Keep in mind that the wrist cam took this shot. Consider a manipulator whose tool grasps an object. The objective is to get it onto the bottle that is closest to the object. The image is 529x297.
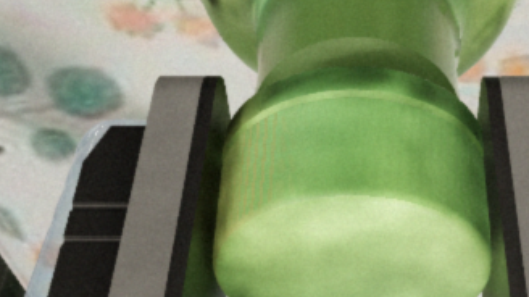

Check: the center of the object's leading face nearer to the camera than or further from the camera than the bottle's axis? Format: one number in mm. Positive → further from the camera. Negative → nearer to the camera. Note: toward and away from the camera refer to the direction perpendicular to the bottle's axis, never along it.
0

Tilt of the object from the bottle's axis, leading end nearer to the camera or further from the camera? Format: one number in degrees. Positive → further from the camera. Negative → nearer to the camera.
-11

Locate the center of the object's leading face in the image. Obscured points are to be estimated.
[355, 152]

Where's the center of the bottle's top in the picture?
[357, 122]

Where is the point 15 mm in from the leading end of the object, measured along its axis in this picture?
[353, 263]

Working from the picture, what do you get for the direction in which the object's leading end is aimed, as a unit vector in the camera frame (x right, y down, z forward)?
[-0.03, -0.74, 0.67]

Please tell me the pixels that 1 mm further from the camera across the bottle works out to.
6.4

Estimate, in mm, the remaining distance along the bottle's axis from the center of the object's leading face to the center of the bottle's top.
5 mm

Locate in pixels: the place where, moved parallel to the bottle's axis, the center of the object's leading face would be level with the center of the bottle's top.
[356, 124]
